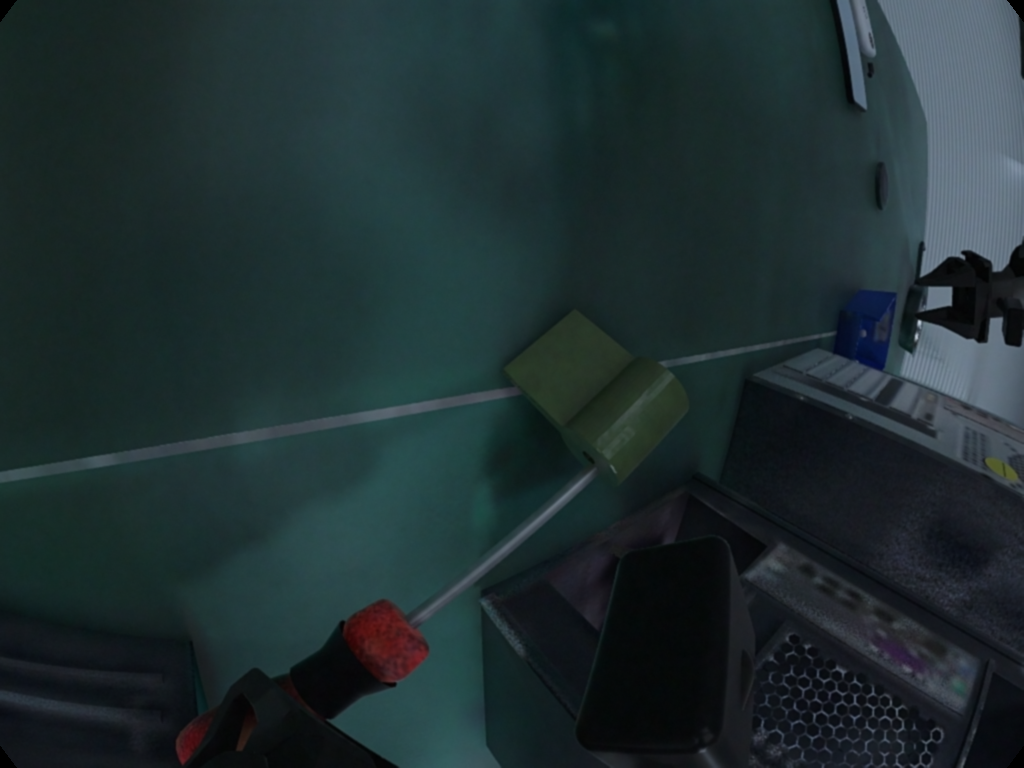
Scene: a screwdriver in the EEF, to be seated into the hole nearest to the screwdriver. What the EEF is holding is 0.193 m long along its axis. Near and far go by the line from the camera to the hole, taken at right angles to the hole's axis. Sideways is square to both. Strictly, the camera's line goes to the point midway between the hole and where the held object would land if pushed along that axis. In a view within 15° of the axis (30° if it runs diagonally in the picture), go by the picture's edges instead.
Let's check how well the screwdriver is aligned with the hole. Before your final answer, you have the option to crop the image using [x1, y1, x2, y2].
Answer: [530, 430, 630, 530]
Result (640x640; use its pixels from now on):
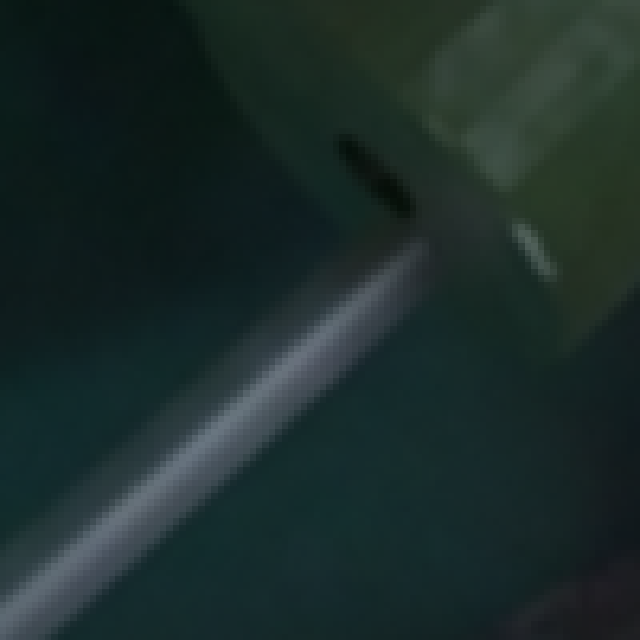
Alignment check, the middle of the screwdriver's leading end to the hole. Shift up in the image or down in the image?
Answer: Up
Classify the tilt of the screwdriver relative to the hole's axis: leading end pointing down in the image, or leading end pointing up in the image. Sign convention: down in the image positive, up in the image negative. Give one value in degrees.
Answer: 1
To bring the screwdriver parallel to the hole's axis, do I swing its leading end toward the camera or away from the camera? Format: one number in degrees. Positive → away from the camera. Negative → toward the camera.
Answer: -11
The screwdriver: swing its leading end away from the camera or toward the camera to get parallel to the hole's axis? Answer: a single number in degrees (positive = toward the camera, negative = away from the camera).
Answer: 11
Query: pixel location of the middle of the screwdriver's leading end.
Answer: [411, 246]
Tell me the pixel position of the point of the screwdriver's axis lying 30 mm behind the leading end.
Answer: [48, 575]
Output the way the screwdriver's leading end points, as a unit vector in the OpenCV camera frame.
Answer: [0.74, -0.54, 0.40]
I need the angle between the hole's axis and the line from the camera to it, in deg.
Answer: 75°
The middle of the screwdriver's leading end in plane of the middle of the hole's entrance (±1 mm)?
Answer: Yes
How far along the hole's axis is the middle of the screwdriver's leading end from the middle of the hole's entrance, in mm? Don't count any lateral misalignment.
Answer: 1.0 mm
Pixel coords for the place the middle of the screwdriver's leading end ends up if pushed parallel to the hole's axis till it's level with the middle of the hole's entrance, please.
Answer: [422, 235]
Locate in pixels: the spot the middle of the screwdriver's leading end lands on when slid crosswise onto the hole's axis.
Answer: [363, 188]
